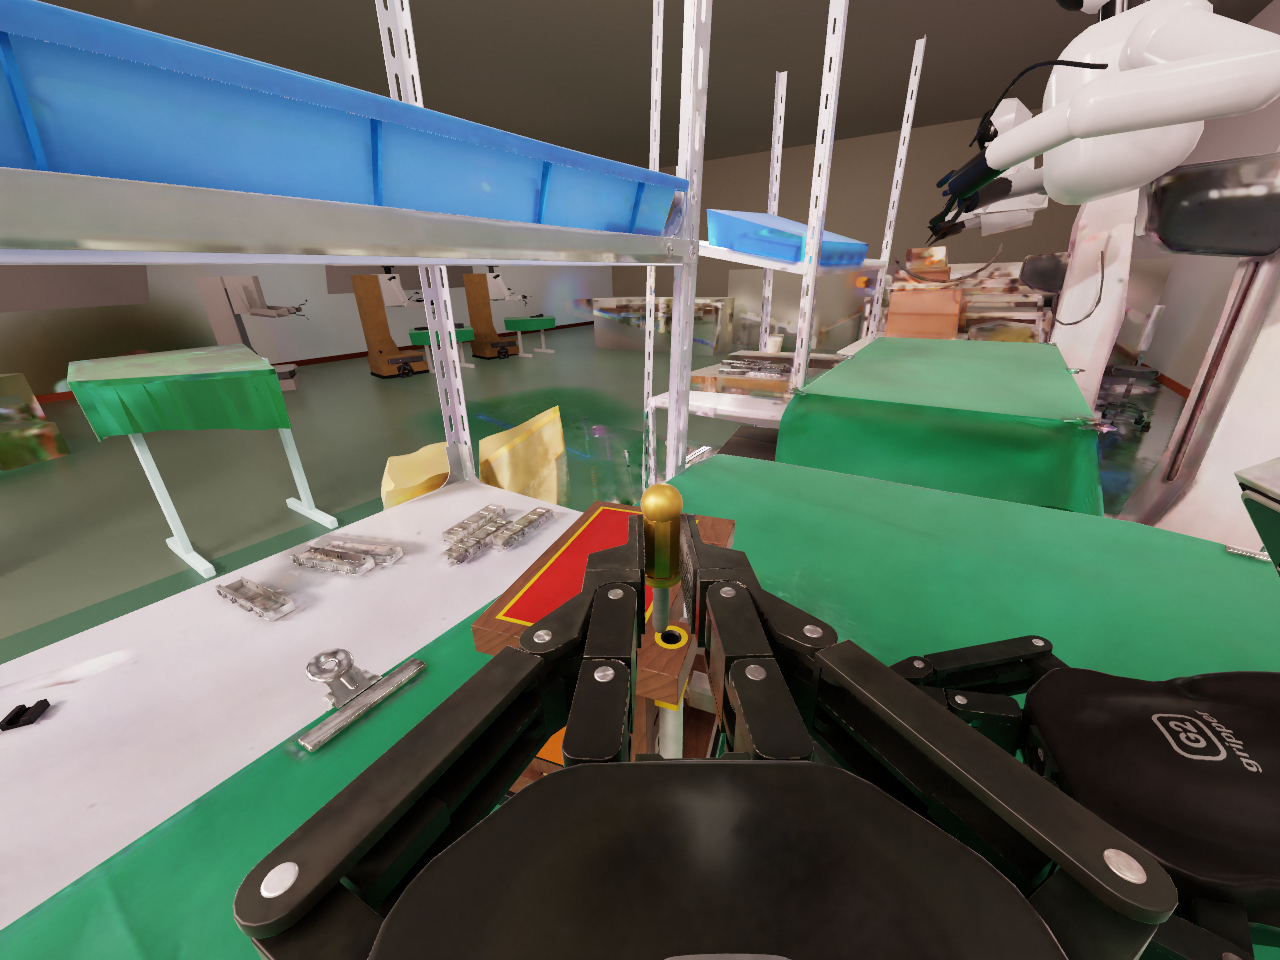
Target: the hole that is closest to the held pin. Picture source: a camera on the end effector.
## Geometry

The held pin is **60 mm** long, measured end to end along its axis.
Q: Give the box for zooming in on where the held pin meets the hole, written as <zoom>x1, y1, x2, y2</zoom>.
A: <zoom>560, 530, 710, 680</zoom>
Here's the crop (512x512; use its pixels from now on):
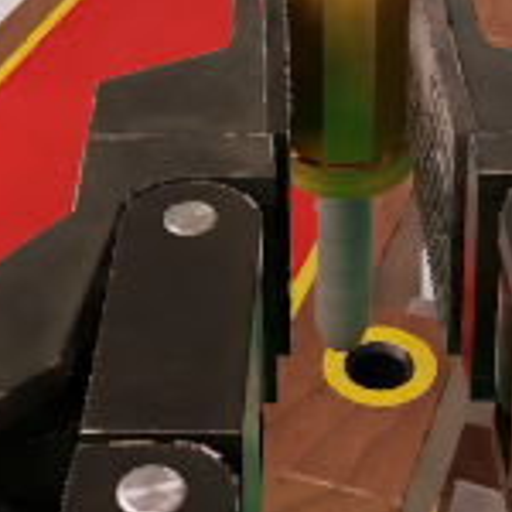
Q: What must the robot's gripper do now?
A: Shift the held pin 4.1 mm to the right and 5.6 mm further from the camera. Then guide it straight in.
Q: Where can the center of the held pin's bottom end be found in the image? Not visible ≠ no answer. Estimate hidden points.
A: [343, 341]
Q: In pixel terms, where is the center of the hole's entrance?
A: [379, 365]
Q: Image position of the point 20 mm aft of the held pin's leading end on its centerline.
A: [344, 191]
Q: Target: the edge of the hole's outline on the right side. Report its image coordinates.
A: [411, 365]
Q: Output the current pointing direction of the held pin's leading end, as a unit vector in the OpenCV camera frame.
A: [0.01, 0.91, 0.42]
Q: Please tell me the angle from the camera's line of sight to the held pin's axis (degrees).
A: 48
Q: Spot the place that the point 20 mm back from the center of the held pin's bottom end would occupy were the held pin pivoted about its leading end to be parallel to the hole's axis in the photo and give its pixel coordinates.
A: [342, 189]
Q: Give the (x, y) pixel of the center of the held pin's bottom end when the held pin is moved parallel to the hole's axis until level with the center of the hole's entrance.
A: [343, 399]
